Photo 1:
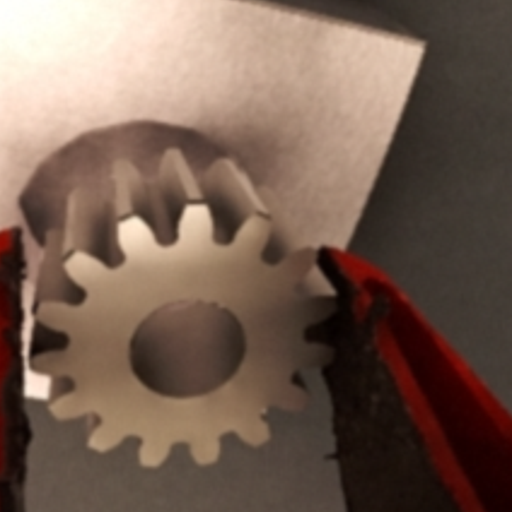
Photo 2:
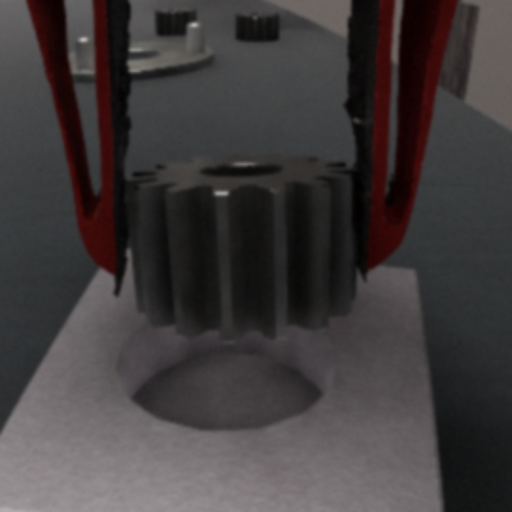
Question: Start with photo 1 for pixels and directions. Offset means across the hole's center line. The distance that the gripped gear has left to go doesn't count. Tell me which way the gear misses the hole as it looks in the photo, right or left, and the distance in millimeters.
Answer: Right, 4.2 millimeters
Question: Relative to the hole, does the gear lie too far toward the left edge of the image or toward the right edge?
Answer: It lies too far toward the right edge.
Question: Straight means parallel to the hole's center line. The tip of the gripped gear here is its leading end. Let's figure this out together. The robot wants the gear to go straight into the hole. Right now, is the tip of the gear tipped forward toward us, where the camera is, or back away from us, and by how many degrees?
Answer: Back away from us, 11 degrees.
